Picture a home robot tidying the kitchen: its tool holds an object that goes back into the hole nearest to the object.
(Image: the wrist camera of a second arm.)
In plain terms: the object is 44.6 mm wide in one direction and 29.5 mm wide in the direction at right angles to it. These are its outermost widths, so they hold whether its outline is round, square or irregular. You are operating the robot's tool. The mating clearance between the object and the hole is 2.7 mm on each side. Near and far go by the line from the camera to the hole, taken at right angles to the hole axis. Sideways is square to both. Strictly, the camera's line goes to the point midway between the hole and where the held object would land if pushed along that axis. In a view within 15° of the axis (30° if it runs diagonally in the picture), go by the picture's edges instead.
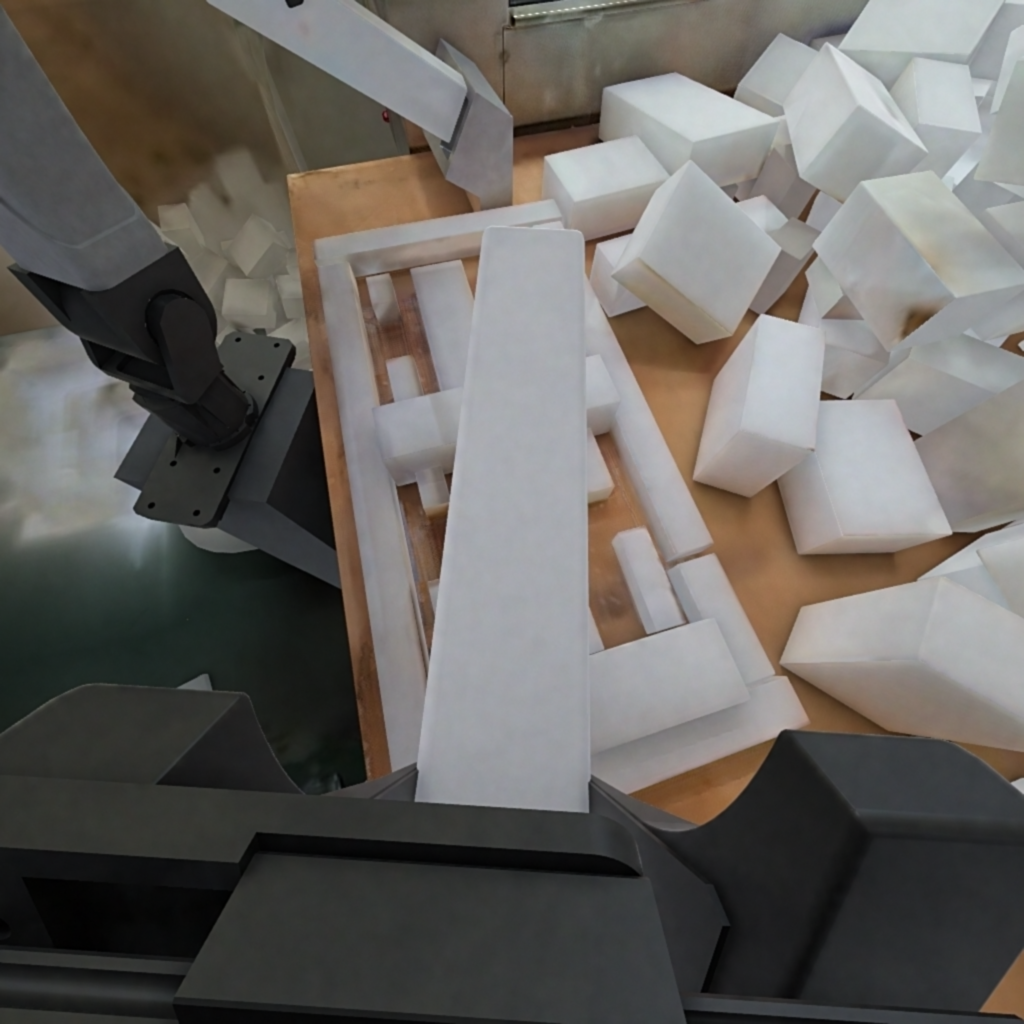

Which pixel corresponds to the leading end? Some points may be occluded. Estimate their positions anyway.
(456, 110)
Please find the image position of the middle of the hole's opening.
(453, 124)
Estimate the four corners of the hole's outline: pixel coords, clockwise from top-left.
(459, 85), (469, 101), (447, 161), (439, 145)
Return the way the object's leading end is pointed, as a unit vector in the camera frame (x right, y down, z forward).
[0.84, 0.06, 0.54]
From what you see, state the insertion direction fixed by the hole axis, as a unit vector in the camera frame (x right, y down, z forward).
[0.81, 0.00, 0.59]
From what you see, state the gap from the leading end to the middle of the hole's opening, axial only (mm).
1.7 mm
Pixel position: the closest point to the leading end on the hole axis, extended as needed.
(451, 123)
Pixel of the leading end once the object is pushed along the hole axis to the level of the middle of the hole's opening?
(457, 111)
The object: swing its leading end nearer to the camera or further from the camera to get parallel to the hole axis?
Further
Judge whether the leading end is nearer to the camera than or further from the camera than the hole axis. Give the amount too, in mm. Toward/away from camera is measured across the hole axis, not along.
Hard to tell from this view: somewhere between 10.0 mm nearer and 1.0 mm further. I'd look again from closer, or from another side.
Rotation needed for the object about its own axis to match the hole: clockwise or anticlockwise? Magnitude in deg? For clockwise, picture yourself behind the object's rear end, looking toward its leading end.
Anticlockwise, 5°
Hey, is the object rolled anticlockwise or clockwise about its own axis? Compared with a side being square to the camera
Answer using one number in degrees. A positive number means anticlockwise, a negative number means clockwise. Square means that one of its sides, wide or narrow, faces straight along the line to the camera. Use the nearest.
-15
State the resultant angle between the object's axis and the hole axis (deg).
5°
